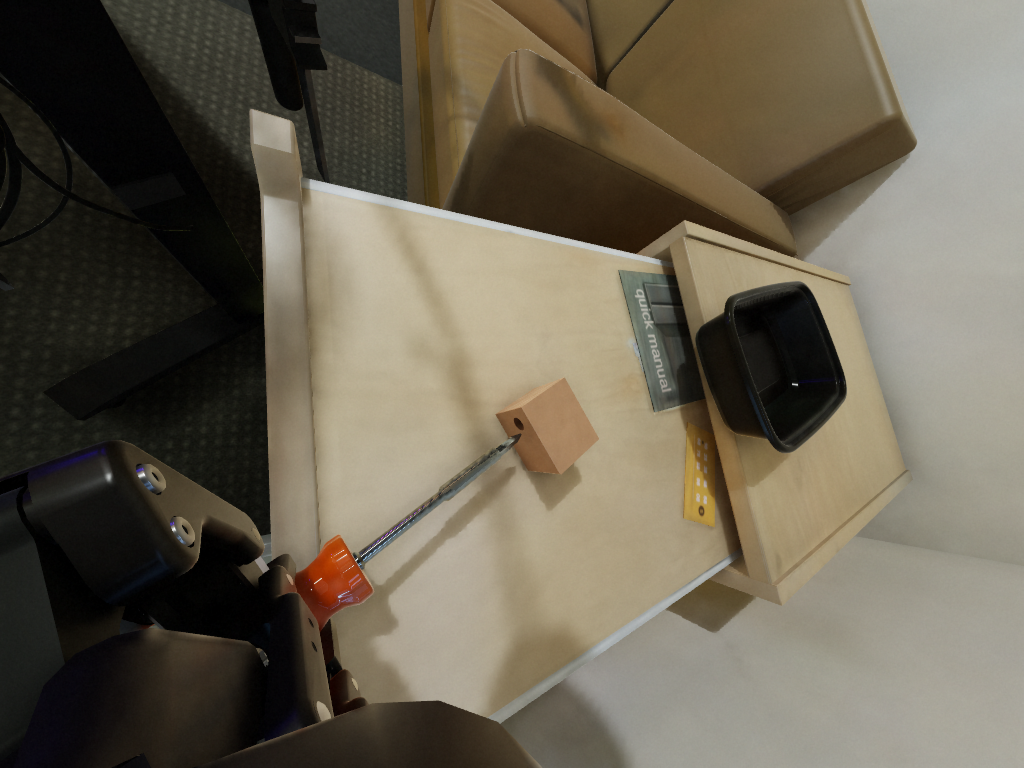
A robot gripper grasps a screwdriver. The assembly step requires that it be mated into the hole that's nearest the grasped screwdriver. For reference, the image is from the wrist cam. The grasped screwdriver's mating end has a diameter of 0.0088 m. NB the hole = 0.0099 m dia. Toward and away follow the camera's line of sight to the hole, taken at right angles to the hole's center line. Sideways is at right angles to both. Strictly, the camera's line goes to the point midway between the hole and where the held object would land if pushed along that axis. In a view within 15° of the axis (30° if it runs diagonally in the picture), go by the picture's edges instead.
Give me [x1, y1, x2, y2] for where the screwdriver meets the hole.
[460, 370, 560, 470]
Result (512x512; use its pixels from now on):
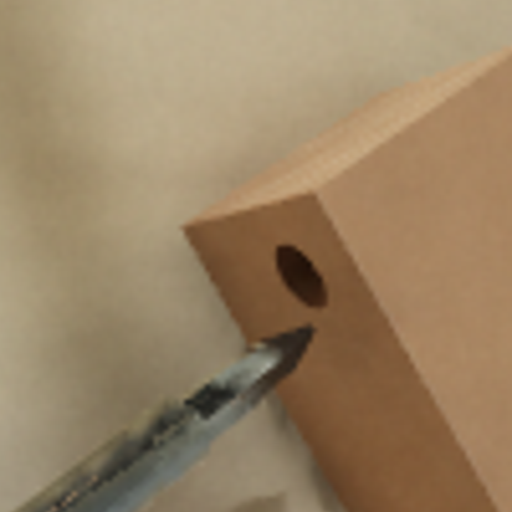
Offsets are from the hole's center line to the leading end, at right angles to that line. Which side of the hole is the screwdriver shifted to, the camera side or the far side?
The camera side, 2.8 mm.
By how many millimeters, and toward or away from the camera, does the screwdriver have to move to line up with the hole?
2.8 mm away from the camera.
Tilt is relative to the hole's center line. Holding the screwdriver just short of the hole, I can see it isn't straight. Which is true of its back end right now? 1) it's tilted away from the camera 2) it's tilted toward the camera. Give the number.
2
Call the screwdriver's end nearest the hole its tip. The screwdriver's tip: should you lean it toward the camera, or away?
toward
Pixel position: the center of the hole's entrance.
[300, 276]
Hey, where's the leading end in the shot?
[311, 328]
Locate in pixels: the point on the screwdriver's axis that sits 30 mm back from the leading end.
[135, 466]
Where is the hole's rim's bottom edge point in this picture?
[323, 308]
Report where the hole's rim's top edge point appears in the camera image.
[278, 245]
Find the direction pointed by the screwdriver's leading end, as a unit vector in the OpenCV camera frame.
[0.69, -0.43, 0.58]
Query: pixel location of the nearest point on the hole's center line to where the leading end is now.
[275, 295]
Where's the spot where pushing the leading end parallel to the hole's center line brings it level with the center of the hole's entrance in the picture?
[336, 310]
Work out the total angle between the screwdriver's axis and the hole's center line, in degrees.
6°
